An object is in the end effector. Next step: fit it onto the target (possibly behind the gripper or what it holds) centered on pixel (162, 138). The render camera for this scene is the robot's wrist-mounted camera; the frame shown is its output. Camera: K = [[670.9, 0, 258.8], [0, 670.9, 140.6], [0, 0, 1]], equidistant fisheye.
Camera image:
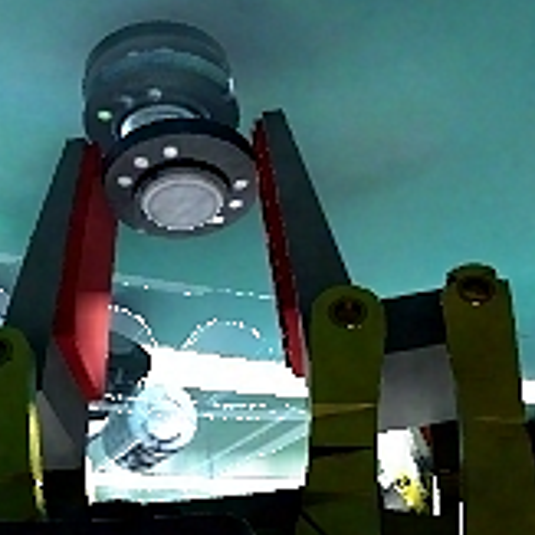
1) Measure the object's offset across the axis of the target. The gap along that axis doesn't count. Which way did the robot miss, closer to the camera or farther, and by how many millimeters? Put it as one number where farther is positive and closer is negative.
+8 mm
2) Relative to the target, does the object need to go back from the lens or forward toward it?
Forward toward the lens, 8 mm.
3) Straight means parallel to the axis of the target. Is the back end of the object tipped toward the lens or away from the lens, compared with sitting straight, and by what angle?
Toward the lens, 5°
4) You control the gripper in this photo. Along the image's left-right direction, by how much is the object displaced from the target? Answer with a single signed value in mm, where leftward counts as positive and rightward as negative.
-4 mm
